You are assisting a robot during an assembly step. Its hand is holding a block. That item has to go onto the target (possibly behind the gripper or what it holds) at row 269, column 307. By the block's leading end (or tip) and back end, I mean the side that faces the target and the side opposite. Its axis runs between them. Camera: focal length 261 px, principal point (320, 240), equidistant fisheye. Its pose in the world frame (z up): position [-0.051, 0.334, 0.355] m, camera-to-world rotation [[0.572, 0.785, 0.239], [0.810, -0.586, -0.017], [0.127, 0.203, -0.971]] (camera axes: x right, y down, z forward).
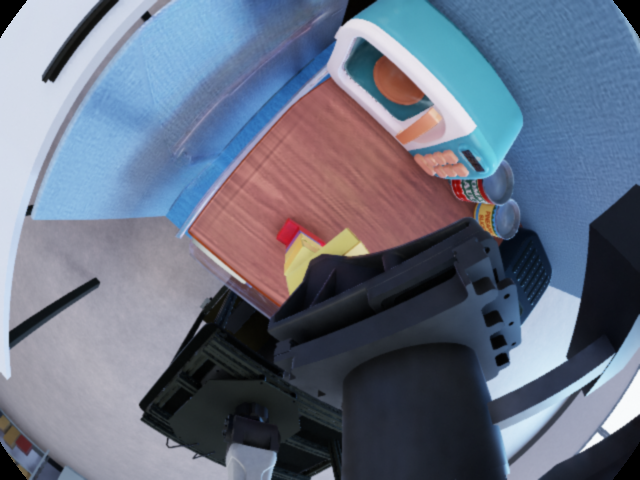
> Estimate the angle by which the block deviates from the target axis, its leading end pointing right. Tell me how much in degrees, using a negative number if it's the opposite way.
-2
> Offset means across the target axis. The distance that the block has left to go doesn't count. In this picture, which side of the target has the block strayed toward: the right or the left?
It has strayed toward the right.
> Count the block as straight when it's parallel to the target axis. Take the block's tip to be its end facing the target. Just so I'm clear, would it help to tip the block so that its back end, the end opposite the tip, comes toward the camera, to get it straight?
Yes
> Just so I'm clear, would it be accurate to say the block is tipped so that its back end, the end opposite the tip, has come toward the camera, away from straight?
No
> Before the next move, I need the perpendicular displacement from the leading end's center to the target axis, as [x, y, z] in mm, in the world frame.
[-2.2, -15.6, 0.0]
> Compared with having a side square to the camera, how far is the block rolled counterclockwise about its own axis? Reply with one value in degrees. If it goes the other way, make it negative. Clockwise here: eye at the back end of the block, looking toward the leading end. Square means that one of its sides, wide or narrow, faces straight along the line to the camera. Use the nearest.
+12
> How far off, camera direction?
2 mm too close to the camera.
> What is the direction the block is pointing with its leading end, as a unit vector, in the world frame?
[-0.20, 0.03, -0.98]
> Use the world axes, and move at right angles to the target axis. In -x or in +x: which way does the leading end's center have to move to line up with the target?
-x
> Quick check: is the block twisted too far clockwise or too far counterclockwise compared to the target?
clockwise
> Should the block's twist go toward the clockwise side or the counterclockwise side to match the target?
counterclockwise
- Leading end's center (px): (326, 264)
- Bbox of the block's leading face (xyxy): [284, 226, 367, 298]
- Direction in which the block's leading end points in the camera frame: [-0.22, -0.37, 0.90]
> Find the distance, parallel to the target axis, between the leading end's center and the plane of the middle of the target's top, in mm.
Unclear at this size: roughly 1 to 23 mm. A closer look would settle it.
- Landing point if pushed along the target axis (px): (324, 260)
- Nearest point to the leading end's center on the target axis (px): (309, 274)
